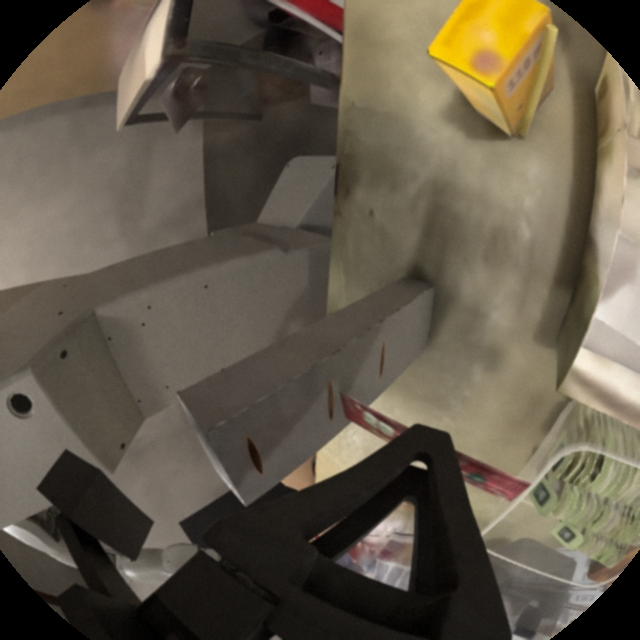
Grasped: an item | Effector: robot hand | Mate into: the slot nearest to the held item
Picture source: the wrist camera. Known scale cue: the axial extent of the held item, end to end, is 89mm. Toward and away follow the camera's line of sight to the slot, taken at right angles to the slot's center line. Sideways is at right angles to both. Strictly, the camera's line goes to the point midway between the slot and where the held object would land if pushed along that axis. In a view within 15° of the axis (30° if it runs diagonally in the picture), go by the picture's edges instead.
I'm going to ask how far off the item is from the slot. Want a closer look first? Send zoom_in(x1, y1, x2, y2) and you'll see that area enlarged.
zoom_in(300, 300, 560, 560)
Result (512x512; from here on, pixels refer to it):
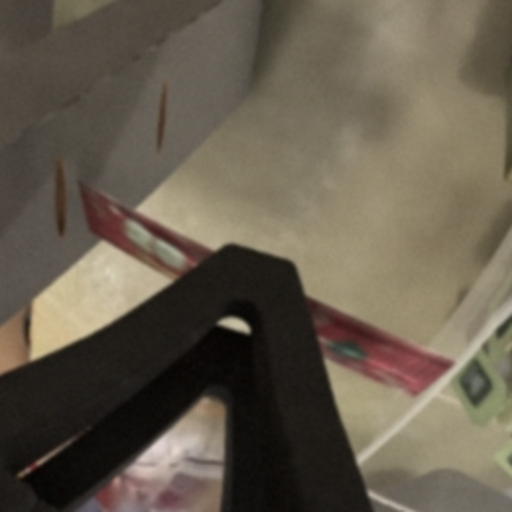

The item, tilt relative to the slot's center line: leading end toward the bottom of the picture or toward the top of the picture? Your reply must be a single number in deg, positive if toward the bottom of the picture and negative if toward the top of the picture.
0
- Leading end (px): [82, 207]
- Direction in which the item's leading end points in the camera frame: [-0.74, -0.29, 0.61]
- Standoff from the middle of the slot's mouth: 6 mm
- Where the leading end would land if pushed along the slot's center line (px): [63, 196]
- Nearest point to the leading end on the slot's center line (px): [79, 212]
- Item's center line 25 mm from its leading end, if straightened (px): [172, 256]
